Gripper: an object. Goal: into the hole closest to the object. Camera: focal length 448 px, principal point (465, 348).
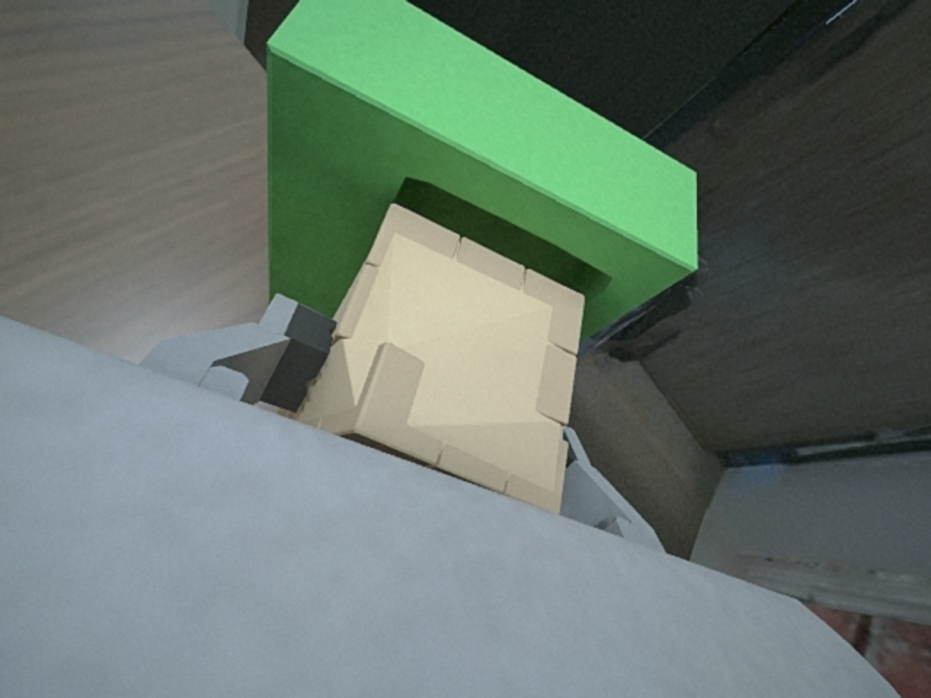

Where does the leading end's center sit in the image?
(454, 299)
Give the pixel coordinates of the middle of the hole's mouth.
(470, 287)
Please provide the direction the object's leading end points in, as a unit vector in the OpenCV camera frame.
[0.23, -0.86, 0.45]
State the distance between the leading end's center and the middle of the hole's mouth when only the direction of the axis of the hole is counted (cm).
0.28
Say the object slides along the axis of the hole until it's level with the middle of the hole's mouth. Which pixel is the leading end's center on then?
(456, 291)
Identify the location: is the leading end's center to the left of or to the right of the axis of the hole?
left
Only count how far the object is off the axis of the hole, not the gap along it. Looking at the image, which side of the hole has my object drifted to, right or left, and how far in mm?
Left, 3.6 mm
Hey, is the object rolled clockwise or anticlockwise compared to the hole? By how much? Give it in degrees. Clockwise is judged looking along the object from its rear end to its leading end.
1° clockwise
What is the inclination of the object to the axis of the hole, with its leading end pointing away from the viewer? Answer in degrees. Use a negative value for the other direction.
-1
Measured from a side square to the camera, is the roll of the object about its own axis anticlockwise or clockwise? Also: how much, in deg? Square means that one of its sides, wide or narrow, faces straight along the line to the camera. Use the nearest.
13° clockwise
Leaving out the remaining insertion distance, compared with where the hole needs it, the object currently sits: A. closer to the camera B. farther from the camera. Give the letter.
B
